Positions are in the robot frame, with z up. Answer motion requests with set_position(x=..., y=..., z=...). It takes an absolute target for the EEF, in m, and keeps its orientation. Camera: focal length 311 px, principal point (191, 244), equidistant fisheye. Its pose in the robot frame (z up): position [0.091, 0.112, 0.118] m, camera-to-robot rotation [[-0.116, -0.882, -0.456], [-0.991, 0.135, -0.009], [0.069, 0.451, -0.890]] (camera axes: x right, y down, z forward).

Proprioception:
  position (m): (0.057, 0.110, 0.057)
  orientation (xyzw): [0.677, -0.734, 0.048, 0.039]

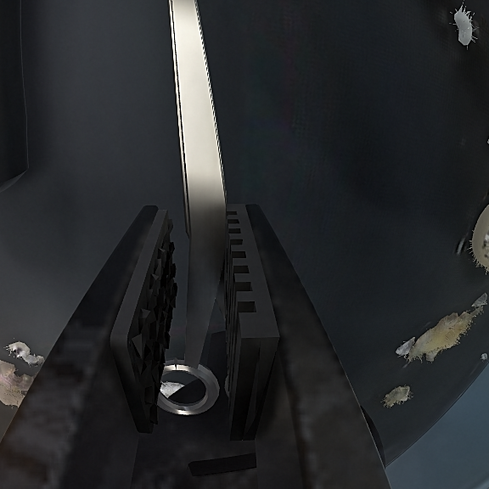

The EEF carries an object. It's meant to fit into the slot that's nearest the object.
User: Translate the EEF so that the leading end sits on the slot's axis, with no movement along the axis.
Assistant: set_position(x=0.057, y=0.100, z=0.074)

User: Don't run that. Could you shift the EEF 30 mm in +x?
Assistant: set_position(x=0.087, y=0.110, z=0.057)
